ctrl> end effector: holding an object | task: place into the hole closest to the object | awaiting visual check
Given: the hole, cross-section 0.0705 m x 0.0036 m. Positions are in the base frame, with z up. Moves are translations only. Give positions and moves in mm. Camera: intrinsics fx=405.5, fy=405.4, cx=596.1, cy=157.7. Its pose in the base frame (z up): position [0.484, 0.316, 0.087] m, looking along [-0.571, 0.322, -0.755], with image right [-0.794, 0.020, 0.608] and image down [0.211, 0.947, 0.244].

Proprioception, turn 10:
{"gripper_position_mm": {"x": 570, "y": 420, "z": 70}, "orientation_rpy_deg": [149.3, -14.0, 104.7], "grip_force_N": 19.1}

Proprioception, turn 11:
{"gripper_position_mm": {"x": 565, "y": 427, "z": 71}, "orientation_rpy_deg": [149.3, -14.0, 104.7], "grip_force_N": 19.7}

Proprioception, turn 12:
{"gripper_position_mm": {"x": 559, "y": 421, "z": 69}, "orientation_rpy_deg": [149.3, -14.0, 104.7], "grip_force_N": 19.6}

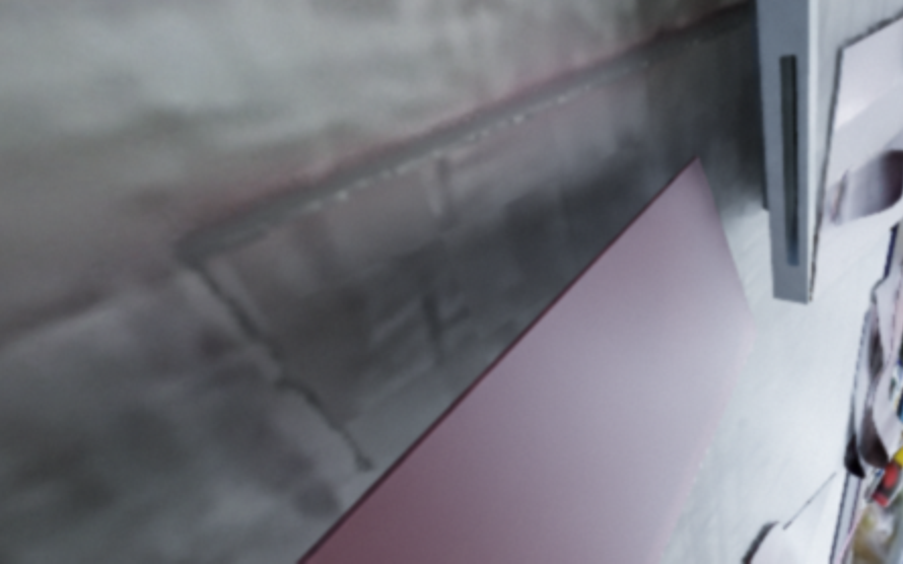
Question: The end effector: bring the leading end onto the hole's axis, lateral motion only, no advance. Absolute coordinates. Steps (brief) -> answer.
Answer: Now at {"x": 559, "y": 421, "z": 69}
Move by {"x": 0, "y": -26, "z": 16}
x: 559 + 0 = 559
y: 421 - 26 = 395
z: 69 + 16 = 85
Answer: {"x": 559, "y": 395, "z": 85}
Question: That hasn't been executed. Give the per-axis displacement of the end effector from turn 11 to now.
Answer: {"x": -6, "y": -6, "z": -2}
